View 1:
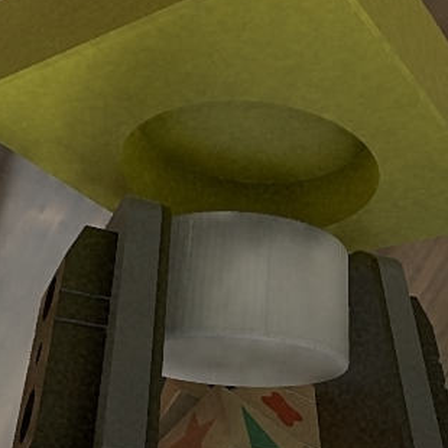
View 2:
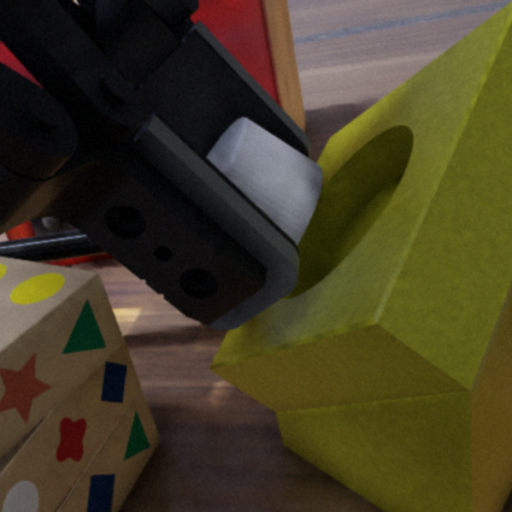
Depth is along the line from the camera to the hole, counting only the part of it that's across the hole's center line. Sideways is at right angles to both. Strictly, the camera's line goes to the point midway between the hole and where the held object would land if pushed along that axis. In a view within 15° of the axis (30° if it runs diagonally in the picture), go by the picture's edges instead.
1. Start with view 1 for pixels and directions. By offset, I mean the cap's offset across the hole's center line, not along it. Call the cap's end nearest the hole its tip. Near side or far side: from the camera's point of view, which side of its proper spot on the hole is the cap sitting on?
Far side
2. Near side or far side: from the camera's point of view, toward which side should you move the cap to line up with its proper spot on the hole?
Near side
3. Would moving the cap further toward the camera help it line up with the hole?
Yes
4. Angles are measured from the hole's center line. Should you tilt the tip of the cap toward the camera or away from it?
away
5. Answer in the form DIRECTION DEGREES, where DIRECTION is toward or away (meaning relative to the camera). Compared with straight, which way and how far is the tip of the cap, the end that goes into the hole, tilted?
toward 4
